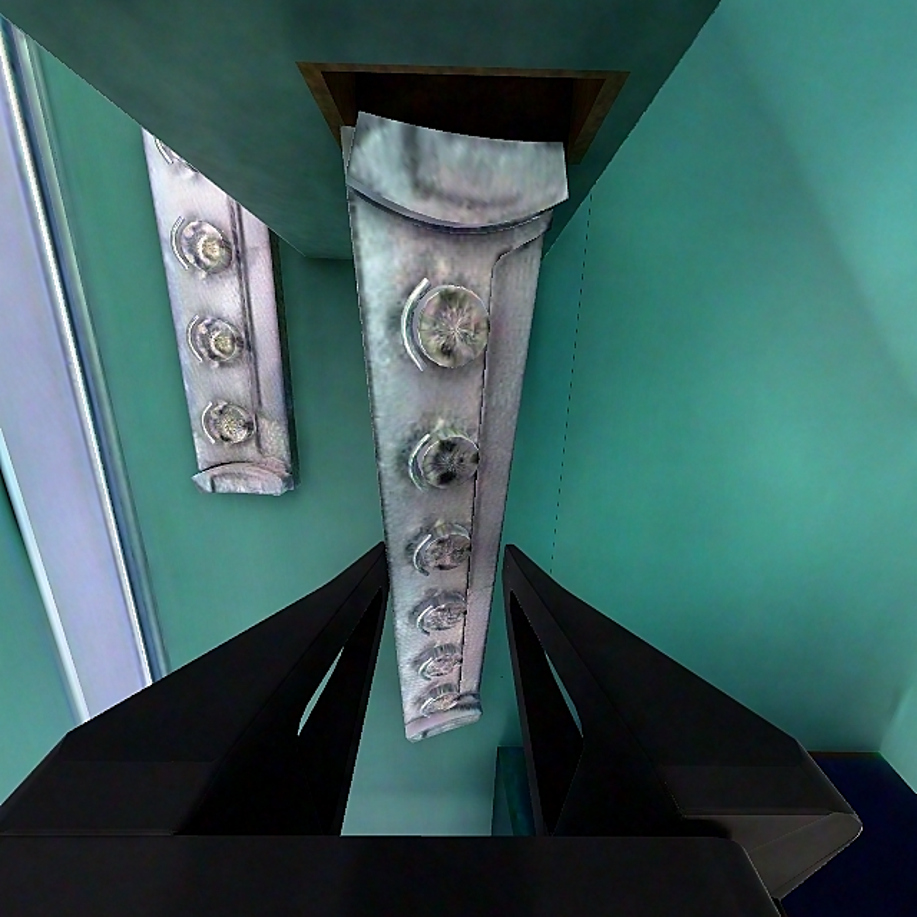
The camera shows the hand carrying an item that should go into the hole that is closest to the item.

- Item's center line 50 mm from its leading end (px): (450, 412)
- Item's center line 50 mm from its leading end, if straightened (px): (451, 430)
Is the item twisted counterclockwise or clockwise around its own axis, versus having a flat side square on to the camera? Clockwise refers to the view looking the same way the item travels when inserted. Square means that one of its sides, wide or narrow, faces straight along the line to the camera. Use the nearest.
Clockwise
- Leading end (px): (457, 140)
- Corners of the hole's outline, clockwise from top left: (320, 70), (606, 78), (566, 159), (358, 154)
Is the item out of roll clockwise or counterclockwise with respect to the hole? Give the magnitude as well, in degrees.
Clockwise, 17 degrees
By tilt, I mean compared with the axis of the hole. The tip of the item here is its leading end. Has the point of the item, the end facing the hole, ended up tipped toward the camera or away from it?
Toward the camera
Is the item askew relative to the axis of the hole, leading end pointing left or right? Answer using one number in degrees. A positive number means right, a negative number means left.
0
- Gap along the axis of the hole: 5.0 mm
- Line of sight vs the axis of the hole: 58 degrees
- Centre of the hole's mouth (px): (462, 122)
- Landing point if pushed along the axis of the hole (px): (458, 105)
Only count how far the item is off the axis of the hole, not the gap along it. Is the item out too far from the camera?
No
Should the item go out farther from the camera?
Yes
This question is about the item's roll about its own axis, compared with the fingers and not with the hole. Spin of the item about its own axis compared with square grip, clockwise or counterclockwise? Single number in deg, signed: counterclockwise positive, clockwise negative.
-16
